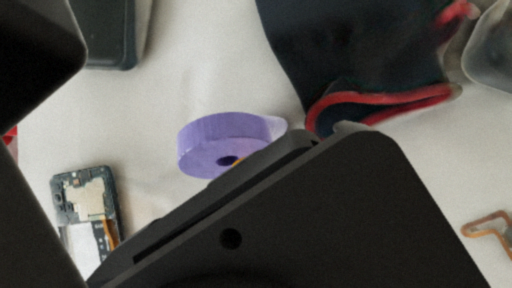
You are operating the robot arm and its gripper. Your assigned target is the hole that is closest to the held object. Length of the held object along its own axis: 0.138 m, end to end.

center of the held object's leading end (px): [240, 161]
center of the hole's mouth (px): [227, 161]
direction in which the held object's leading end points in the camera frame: [-0.44, -0.80, 0.41]
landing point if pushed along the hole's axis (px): [239, 156]

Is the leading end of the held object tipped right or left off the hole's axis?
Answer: left

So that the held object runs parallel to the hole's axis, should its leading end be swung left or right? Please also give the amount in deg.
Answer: 16° right

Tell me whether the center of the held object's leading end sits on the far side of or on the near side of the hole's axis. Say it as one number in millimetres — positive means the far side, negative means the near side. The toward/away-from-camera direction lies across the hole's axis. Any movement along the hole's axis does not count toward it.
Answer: -3.5

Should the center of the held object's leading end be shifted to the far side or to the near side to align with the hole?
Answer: far side
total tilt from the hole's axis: 16°
